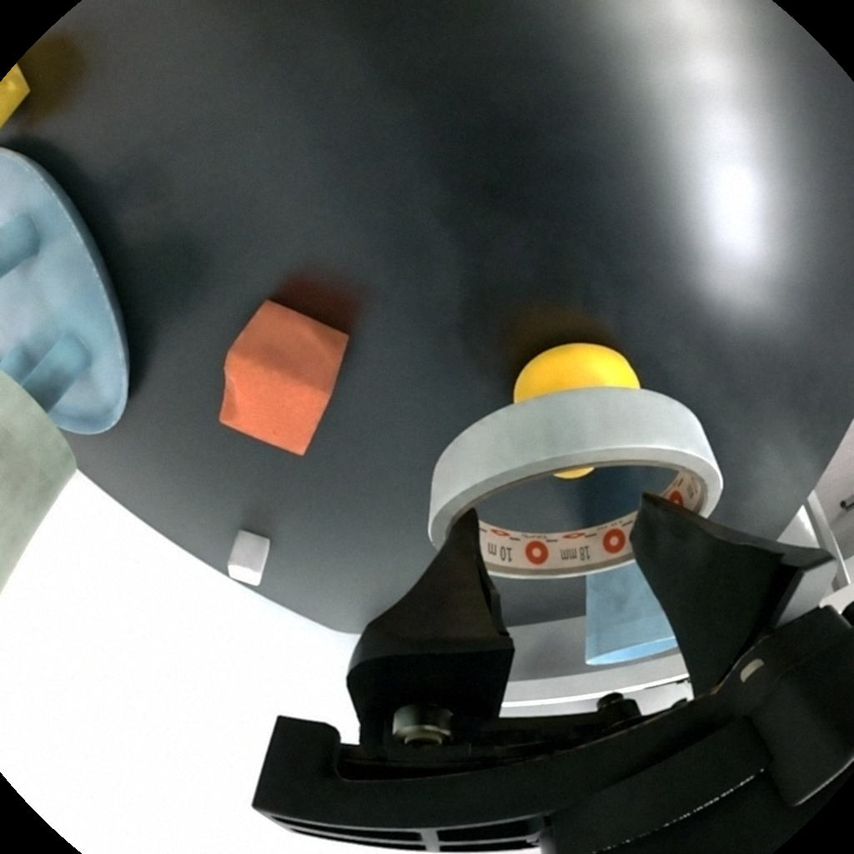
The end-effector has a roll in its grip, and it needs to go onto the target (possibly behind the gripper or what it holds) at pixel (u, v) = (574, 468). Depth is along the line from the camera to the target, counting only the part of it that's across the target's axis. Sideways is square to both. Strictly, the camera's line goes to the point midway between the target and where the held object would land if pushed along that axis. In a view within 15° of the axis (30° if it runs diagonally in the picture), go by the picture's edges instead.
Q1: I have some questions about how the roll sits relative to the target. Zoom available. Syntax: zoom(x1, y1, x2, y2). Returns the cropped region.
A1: zoom(350, 220, 730, 600)
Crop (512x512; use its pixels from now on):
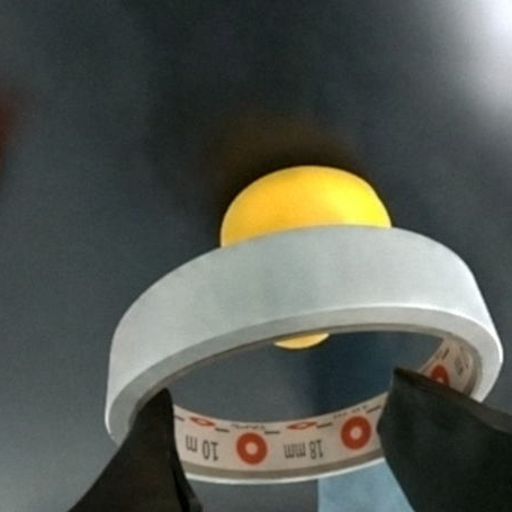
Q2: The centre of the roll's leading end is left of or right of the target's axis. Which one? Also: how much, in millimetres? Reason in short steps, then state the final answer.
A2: Leading end at [298, 356], target at [302, 334]
Gap along the axis ≈ 4.3 mm
Pushed straight on, it lands at [295, 342]
Its miss has a component of 8.7 px left
Scale that way ≈ 4.1 px/mm
Offset = 8.7 / 4.1 = 2.1 mm
Final answer: left, 2.1 mm
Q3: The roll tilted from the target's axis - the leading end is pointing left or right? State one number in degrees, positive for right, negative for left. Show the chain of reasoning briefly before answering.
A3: Leading end at [298, 356]
10 mm back along its center line: [304, 394]
If it were straight, that would be at [306, 392]
The difference has a component of 2.0 px left
At about 4.36 px/mm, that's 2.0 / 4.36 = 0.5 mm
Its back end leans asin(0.5 / 10) = 3° that way, so its leading end points right
Final answer: +3
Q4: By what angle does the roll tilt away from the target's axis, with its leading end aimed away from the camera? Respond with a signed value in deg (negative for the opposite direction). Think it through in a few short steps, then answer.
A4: If it were straight, the roll would be seen about 57° from end-on
It's seen about 60° from end-on
Its back end leans 60 - 57 = 3° farther from the camera, so its leading end points closer to the camera
Final answer: -3
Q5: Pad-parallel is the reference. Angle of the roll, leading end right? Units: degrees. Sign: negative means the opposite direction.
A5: +4
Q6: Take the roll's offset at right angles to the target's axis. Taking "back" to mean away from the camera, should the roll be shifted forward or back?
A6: forward
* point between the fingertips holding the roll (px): [284, 408]
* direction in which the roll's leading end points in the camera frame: [0.07, -0.77, 0.63]
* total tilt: 4°
